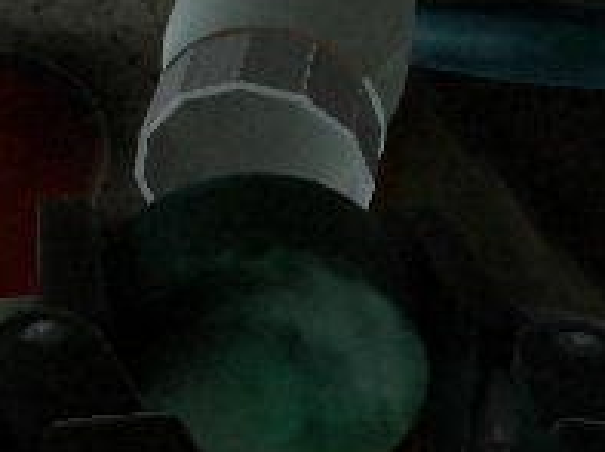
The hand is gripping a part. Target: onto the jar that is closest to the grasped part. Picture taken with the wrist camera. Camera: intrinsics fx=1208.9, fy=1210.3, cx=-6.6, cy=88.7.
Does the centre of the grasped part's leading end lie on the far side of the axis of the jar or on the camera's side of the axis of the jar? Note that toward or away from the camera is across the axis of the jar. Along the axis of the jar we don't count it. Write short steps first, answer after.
Leading end at [240, 298], jar at [249, 180]
Gap along the axis ≈ 27.6 mm
Pushed straight on, it lands at [270, 171]
Its miss has a component of 13.9 px towards the camera
Scale that way ≈ 5.11 px/mm
Offset = 13.9 / 5.11 = 2.7 mm
Final answer: camera's side
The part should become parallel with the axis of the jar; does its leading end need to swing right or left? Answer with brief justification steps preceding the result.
Leading end at [240, 298]
10 mm back along its center line: [252, 351]
If it were straight, that would be at [227, 353]
The difference has a component of 23.8 px right
At about 8.15 px/mm, that's 23.8 / 8.15 = 2.9 mm
Its rear end leans asin(2.9 / 10) = 17° that way, so its leading end points left
Final answer: right
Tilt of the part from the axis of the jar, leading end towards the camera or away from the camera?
away
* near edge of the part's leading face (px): [267, 169]
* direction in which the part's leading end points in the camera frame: [0.02, -0.52, 0.85]
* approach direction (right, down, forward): [0.32, -0.56, 0.76]
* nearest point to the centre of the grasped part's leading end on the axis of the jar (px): [217, 306]
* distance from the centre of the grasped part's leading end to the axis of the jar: 3.8 mm
